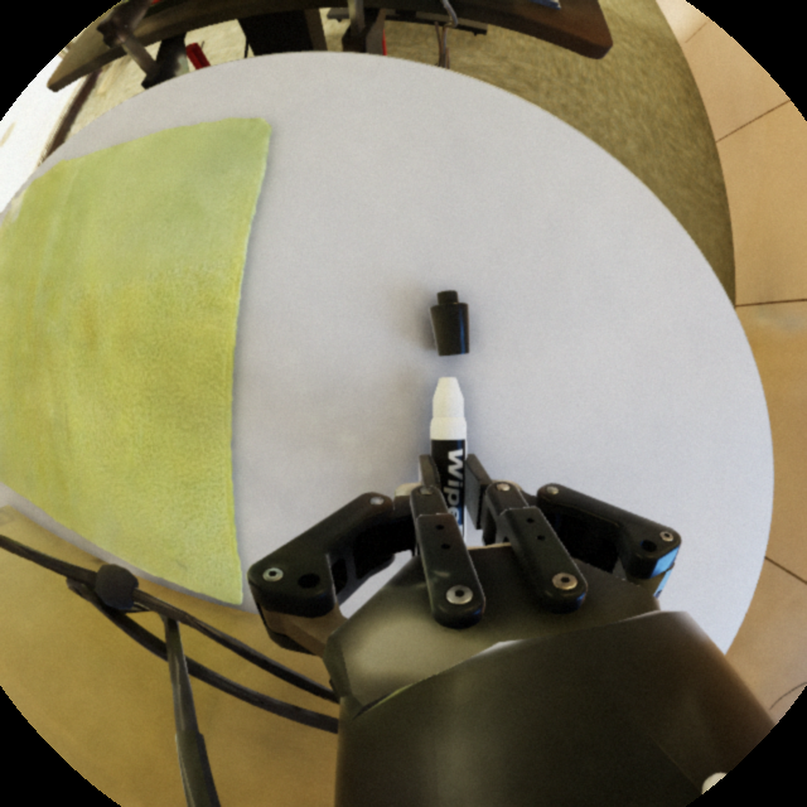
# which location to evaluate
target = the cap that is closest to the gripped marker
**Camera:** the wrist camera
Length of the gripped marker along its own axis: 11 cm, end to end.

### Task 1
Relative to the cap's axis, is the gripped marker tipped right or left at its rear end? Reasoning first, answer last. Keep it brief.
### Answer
Leading end at [447, 378]
50 mm back along its center line: [448, 482]
If it were straight, that would be at [456, 477]
The difference has a component of 7.9 px left
At about 2.02 px/mm, that's 7.9 / 2.02 = 3.9 mm
Its rear end leans asin(3.9 / 50) = 4° that way, so its leading end points right
=> Left

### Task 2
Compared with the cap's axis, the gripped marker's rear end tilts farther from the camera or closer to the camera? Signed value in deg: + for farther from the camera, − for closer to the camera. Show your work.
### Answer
Leading end at [447, 378]
50 mm back along its center line: [448, 482]
If it were straight, that would be at [456, 477]
The difference has a component of 6.7 px closer to the camera
At about 0.75 px/mm, that's 6.7 / 0.75 = 8.9 mm
Its rear end leans asin(8.9 / 50) = 10° that way, so its leading end points farther from the camera
=> -10
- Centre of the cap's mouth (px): [453, 354]
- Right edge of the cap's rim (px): [469, 352]
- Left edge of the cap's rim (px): [438, 355]
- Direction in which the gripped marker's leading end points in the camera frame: [-0.01, -1.00, 0.02]
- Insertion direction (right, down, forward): [-0.11, -0.98, -0.14]
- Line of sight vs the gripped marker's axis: 84°
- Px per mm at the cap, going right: 2.1
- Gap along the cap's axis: 11.1 mm
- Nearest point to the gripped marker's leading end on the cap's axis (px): [456, 377]
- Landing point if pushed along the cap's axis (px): [445, 354]
